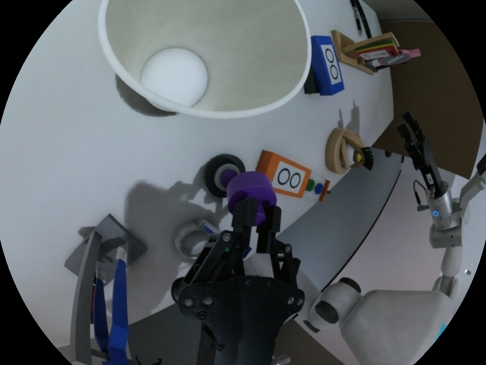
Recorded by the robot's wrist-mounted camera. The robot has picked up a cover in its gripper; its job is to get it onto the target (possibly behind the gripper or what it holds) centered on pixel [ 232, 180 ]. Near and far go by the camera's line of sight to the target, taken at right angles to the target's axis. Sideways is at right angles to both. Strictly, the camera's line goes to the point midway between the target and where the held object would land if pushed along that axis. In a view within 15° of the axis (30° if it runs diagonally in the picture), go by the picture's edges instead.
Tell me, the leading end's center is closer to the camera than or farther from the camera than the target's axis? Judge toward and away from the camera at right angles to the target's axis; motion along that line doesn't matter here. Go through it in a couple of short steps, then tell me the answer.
Leading end at (249, 189), target at (232, 180)
Gap along the axis ≈ 33.3 mm
Pushed straight on, it lands at (231, 178)
Its miss has a component of 1.7 px closer to the camera
Scale that way ≈ 0.85 px/mm
Offset = 1.7 / 0.85 = 2.0 mm
Answer: closer
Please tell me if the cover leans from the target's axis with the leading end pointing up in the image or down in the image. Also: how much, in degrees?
up, 30°
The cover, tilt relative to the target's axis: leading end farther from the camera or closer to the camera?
farther
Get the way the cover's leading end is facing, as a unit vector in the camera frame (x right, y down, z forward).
[-0.11, -0.63, 0.77]
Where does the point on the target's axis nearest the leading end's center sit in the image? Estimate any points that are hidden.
(250, 191)
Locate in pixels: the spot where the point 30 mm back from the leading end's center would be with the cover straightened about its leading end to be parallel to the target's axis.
(272, 203)
